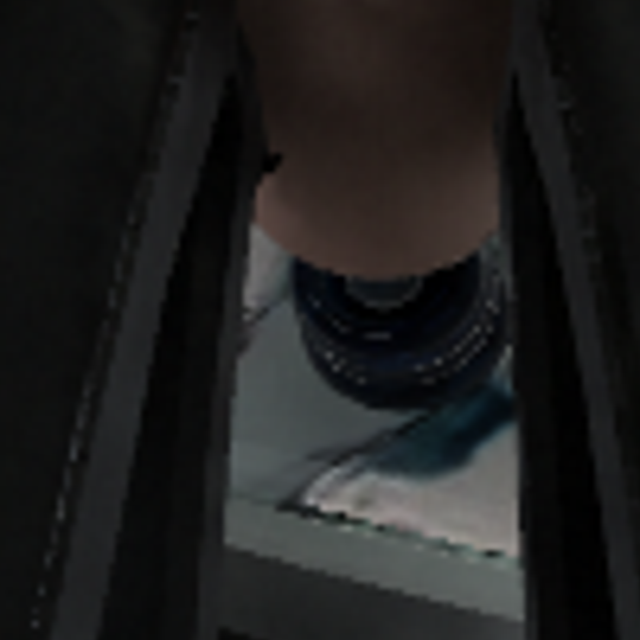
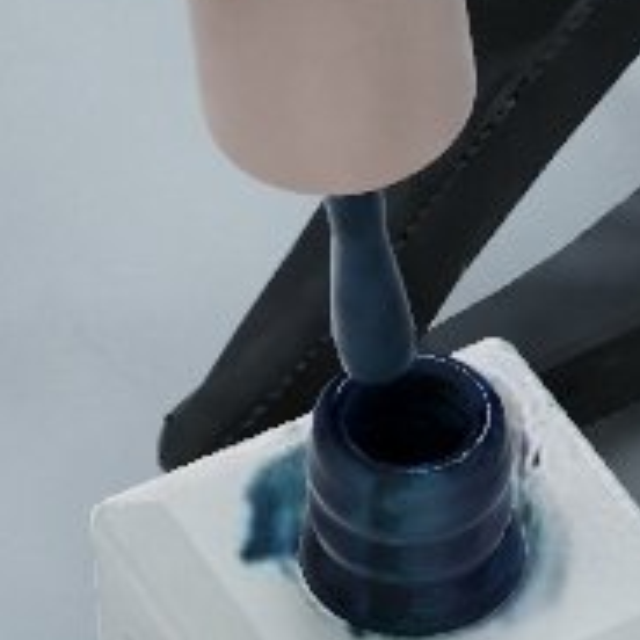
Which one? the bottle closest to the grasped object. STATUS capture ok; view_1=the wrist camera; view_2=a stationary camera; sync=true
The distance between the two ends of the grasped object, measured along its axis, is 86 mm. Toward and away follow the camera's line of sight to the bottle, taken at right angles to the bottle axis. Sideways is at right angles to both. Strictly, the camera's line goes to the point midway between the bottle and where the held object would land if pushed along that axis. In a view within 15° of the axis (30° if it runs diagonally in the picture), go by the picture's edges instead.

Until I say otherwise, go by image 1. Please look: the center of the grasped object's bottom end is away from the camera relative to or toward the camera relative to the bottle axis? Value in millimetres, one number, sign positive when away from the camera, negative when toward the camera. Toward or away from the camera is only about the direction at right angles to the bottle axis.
-2.0
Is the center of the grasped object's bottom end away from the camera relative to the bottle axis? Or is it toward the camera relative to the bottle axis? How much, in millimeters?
2.0 mm toward
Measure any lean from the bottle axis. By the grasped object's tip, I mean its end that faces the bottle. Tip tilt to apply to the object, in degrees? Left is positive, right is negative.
-6°
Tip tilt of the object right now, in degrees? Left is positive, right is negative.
+6°
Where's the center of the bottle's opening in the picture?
[383, 263]
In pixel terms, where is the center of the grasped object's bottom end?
[383, 280]
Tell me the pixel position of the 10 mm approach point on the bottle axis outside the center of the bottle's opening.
[363, 213]
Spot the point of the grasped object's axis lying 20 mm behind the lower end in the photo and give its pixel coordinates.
[381, 173]
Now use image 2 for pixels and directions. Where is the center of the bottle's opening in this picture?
[408, 411]
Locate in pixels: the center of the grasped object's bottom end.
[379, 365]
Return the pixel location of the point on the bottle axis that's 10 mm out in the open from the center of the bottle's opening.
[405, 295]
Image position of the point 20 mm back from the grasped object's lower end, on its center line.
[346, 148]
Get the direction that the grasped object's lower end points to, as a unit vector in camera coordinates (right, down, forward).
[0.09, 0.61, 0.79]
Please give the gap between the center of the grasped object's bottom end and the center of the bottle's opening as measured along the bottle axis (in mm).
2.8
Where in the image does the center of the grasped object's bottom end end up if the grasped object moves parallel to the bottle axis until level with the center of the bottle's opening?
[380, 397]
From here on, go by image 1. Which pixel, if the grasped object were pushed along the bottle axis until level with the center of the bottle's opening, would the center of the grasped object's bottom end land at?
[389, 293]
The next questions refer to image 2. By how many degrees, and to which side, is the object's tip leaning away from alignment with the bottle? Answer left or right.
4 degrees, right
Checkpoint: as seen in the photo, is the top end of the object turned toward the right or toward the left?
left
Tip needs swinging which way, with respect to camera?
Toward the camera.
